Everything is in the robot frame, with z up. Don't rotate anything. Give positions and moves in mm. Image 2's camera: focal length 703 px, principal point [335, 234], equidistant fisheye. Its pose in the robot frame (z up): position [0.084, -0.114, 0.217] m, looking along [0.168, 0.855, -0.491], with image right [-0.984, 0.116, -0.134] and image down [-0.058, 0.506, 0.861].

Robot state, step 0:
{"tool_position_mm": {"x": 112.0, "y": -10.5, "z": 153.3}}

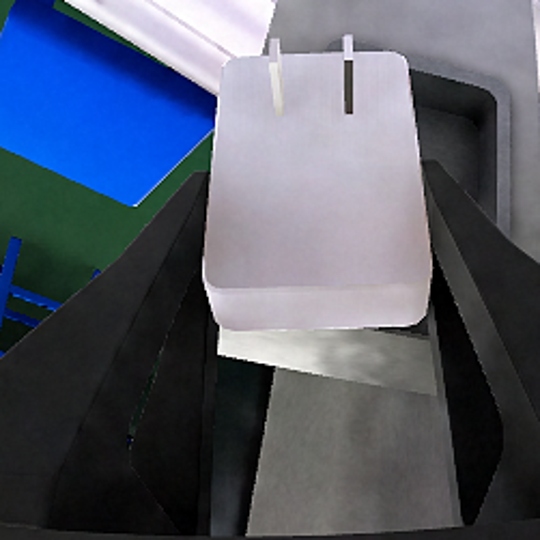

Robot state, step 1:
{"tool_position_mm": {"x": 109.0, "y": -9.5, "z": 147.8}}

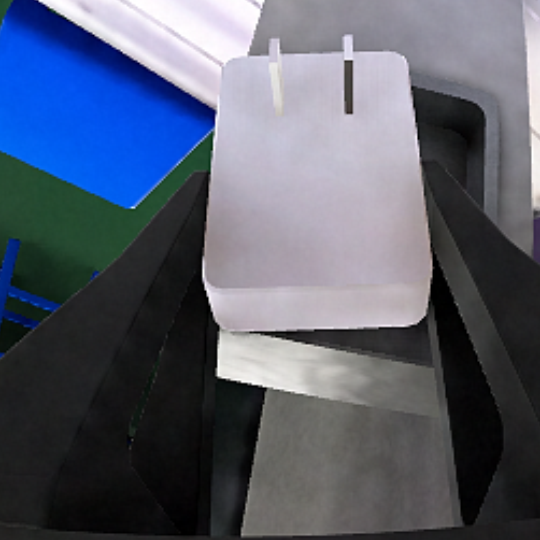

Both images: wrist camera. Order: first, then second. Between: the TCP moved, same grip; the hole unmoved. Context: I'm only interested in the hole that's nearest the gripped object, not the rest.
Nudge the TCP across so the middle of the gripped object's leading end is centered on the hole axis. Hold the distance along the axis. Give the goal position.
{"x": 92.7, "y": -4.2, "z": 131.4}
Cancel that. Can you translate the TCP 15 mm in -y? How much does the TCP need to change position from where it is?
{"x": 0.0, "y": -15.0, "z": 0.0}
